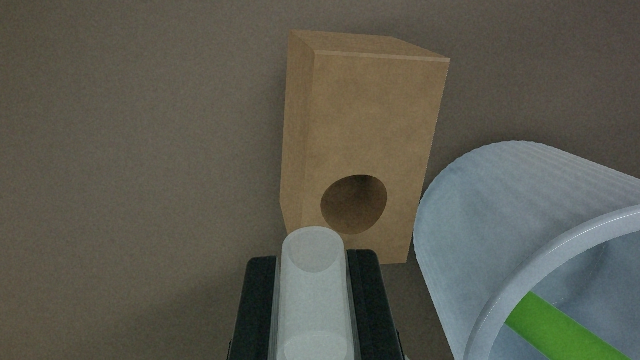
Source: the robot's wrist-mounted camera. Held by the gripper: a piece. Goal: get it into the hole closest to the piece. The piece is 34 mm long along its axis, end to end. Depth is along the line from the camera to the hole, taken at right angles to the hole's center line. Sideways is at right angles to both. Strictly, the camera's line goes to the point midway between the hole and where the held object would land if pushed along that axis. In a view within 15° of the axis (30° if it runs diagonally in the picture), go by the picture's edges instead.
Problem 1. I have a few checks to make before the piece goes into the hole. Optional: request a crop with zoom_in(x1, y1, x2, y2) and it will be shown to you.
zoom_in(190, 80, 470, 360)
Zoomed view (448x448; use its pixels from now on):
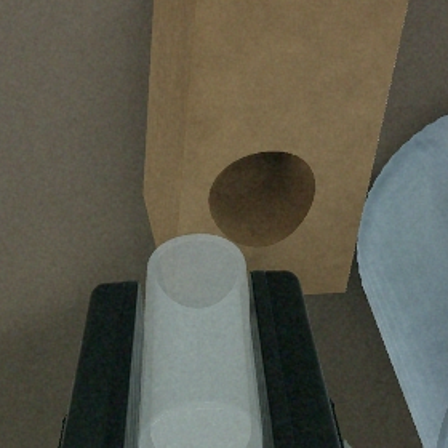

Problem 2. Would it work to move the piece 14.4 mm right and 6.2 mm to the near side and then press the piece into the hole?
No. Tilt the piece's back end 9° right and 4° to the far side, pivoting on its leading end. Then make that move, and guide it straight in.
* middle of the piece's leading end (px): (197, 273)
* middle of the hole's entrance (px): (263, 199)
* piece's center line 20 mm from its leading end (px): (199, 362)
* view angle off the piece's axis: 36°
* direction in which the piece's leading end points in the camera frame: [-0.03, -0.44, 0.90]
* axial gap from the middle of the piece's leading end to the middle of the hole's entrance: 2.6 mm
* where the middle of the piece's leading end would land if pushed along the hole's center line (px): (194, 264)
